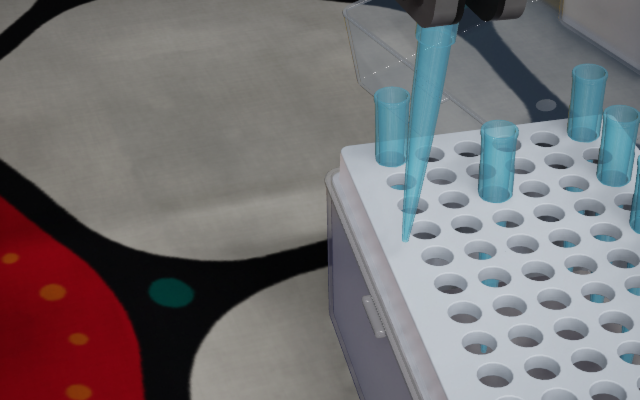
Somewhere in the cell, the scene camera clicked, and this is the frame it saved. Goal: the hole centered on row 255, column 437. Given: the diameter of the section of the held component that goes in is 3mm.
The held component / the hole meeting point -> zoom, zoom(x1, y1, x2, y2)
zoom(250, 130, 490, 370)
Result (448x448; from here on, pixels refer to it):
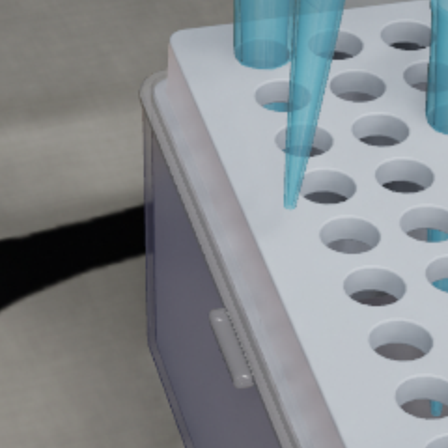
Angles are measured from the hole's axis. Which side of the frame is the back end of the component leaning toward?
Right
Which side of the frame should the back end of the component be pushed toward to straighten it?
Left
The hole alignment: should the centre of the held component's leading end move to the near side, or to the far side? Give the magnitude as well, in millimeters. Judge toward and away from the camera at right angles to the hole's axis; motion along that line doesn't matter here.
4.5 mm to the far side
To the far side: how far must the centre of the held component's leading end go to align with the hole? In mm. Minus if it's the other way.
4.5
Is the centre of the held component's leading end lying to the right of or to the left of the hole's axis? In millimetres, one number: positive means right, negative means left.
-7.7
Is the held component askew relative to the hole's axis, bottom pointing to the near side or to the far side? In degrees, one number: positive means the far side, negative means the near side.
-2.5
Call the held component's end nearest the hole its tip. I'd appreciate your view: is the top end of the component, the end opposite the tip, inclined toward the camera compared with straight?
No
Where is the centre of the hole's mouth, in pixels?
[349, 234]
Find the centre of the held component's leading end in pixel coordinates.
[289, 206]
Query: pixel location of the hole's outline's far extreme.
[350, 216]
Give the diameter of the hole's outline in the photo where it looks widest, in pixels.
60
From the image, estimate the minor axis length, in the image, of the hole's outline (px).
36
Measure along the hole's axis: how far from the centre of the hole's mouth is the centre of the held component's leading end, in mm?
7.3 mm
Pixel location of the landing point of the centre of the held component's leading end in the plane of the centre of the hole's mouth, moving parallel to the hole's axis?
[287, 252]
